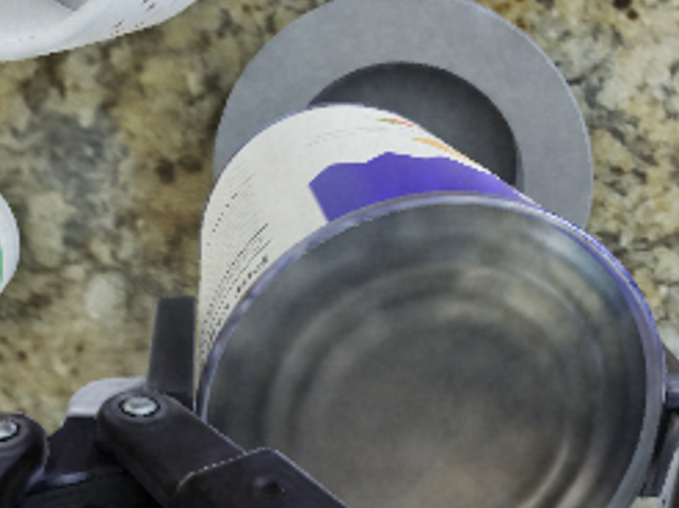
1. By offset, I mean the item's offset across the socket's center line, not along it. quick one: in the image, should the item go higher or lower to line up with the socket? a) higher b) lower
a

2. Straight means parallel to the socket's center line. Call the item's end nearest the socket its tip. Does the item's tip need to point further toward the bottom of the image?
No

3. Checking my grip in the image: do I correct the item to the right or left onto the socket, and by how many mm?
Right, 14.1 mm

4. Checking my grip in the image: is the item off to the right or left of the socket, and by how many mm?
Left, 14.1 mm

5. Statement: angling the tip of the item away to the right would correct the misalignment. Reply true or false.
true
